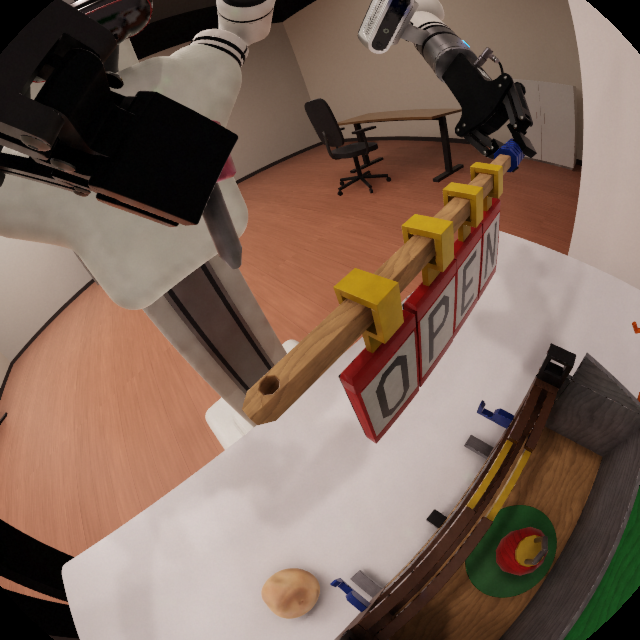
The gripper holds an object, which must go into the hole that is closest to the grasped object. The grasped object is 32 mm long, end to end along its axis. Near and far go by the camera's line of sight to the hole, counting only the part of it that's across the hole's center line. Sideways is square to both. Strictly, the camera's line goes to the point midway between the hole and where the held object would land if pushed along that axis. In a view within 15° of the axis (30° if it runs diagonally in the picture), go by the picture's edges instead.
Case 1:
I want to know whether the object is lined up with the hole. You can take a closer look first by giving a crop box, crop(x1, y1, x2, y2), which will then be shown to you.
crop(60, 90, 390, 420)
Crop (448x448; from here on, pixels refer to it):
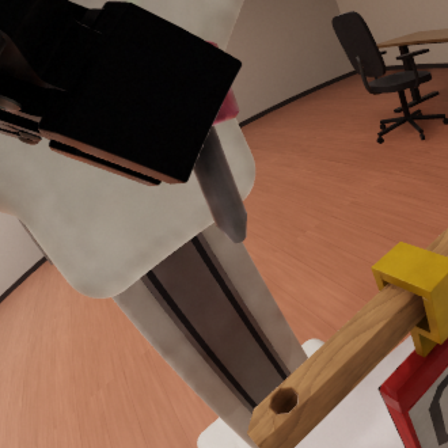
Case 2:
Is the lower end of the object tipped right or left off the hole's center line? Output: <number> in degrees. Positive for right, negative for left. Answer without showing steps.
-7
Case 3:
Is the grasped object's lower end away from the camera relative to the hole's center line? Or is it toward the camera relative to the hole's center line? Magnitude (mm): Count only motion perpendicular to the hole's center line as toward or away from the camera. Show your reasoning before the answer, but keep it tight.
Lower end at (240, 241), hole at (284, 400)
Gap along the axis ≈ 35.3 mm
Pushed straight in, it lands at (315, 371)
Its miss has a component of 6.8 px away from the camera
Scale that way ≈ 3.4 px/mm
Offset = 6.8 / 3.4 = 2.0 mm
=> away, 2.0 mm
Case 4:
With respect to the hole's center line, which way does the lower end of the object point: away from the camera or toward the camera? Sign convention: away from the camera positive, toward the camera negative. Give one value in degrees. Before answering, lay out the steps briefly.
Lower end at (240, 241)
10 mm back along its center line: (217, 185)
If it were straight, that would be at (212, 189)
The difference has a component of 2.5 px away from the camera
At about 1.83 px/mm, that's 2.5 / 1.83 = 1.4 mm
Its top leans asin(1.4 / 10) = 8° that way, so its lower end points toward the camera
=> -8
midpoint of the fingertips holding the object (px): (195, 136)
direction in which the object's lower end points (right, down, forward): [0.26, 0.81, 0.53]
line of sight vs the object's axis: 74°
